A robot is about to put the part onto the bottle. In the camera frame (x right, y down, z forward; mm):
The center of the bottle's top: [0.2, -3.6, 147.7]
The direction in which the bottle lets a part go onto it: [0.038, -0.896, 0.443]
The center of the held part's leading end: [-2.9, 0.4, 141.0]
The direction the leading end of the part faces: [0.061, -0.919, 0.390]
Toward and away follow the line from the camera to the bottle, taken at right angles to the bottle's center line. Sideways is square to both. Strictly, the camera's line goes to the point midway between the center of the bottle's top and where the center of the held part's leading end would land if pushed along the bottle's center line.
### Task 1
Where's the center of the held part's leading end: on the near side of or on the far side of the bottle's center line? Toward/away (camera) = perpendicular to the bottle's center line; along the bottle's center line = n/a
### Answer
Near side

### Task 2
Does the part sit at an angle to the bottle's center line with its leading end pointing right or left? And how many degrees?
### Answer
Right, 1 degree

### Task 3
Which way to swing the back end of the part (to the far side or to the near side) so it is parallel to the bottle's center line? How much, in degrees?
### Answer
Near side, 3 degrees

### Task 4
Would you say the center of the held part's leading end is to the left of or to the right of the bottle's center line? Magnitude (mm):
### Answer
Left, 3 mm
